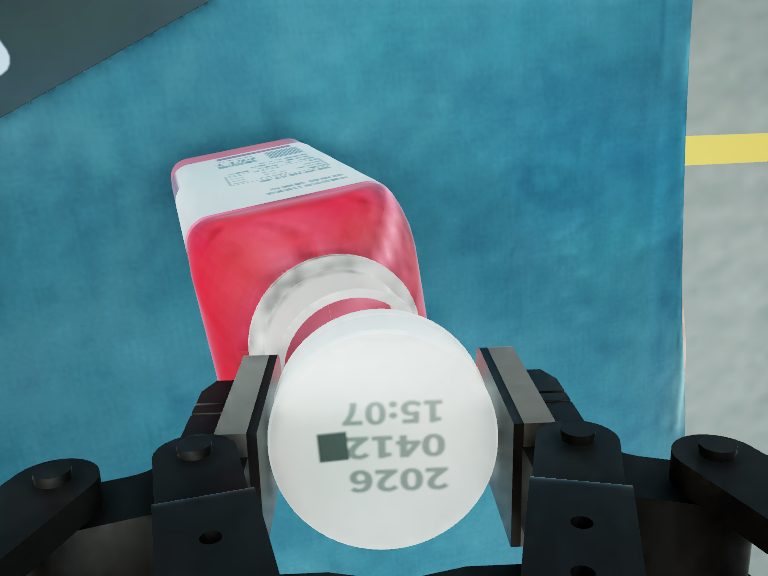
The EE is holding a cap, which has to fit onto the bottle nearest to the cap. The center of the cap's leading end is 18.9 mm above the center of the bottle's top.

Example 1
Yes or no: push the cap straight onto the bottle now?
No. Tilt the cap's tail end 14° to the right and 6° toward the bottom of the picture, pivoting on its leading end. Move the cap 0.23 cm toward the top of the picture. Then push it straight on.
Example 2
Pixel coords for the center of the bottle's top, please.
(354, 365)
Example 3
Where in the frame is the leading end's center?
(380, 412)
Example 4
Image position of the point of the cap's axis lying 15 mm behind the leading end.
(383, 440)
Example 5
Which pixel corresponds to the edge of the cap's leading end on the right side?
(486, 408)
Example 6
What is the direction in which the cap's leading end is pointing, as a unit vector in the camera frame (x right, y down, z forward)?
[-0.03, -0.17, 0.98]
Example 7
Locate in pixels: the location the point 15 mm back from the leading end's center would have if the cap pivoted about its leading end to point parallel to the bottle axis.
(404, 447)
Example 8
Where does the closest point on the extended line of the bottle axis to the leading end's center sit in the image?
(378, 401)
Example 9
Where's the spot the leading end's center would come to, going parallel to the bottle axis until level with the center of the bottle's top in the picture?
(356, 375)
